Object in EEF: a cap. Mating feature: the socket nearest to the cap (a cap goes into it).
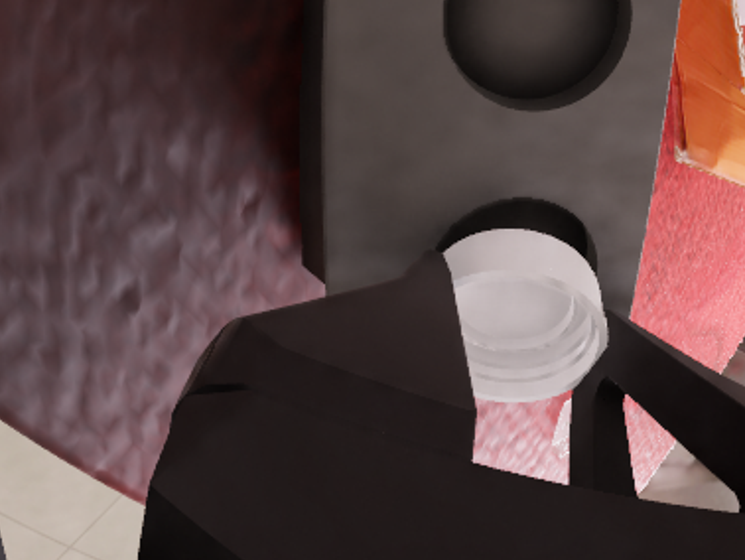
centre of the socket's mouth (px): (514, 275)
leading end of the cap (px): (512, 292)
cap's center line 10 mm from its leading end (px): (510, 329)
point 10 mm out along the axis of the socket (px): (523, 301)
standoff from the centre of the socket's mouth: 6.2 mm
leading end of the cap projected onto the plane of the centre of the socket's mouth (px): (507, 276)
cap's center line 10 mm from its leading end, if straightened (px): (521, 321)

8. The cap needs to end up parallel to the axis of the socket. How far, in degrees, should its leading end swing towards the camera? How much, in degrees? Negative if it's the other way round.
-6.6

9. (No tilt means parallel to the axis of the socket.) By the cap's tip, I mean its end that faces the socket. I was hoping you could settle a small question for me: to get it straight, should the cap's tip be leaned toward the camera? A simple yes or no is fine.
No

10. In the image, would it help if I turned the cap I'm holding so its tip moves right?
No
